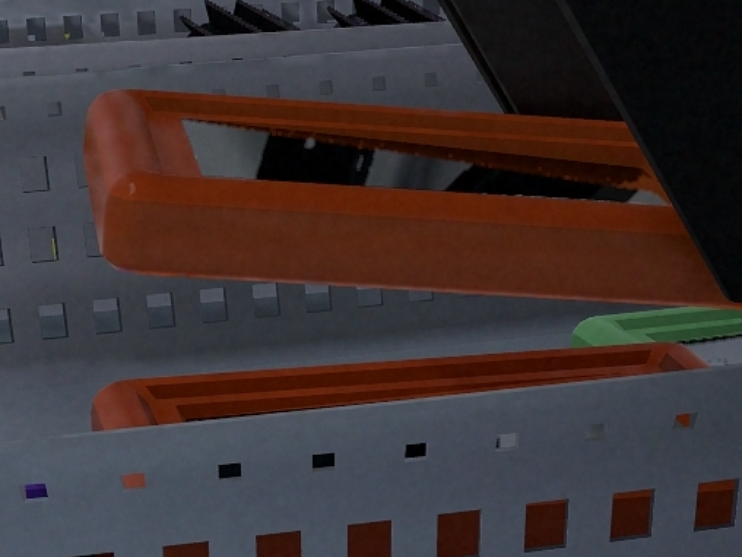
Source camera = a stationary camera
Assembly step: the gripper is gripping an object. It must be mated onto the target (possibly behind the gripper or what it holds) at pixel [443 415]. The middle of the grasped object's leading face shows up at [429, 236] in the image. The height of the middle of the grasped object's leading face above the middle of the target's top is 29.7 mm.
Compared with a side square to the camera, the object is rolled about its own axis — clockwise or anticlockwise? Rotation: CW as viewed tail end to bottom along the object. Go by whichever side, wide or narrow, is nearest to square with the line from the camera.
anticlockwise
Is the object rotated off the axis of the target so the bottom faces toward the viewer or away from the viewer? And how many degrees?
toward, 1 degree
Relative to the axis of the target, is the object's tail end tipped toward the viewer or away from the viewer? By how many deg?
away, 1 degree
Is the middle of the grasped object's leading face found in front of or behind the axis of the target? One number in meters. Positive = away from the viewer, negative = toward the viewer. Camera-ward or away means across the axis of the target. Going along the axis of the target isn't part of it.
-0.0026
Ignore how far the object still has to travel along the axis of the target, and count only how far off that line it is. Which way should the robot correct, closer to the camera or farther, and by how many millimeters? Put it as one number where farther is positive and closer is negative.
+2.6 mm
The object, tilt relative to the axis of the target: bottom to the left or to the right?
left
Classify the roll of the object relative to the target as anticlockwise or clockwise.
clockwise
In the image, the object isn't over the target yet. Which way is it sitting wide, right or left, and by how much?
Left, 1.7 mm
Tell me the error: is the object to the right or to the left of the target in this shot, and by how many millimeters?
To the left, 1.7 millimeters
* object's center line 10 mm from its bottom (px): [436, 172]
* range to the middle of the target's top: 44.3 cm
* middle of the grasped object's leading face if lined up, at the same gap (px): [441, 232]
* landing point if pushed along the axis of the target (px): [432, 420]
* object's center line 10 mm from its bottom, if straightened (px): [429, 172]
